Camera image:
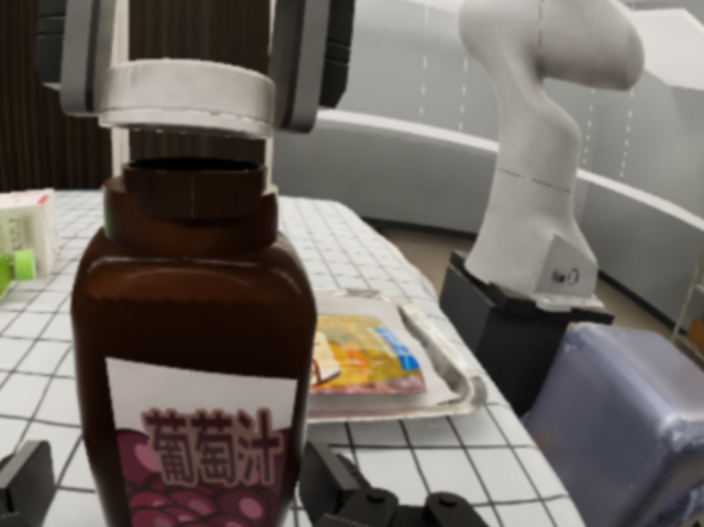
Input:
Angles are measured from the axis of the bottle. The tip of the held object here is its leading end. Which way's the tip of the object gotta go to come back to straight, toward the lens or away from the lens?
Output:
Away
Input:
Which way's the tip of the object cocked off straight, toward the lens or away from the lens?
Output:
Toward
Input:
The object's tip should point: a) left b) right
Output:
b
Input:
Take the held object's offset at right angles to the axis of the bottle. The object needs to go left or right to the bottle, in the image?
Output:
Right
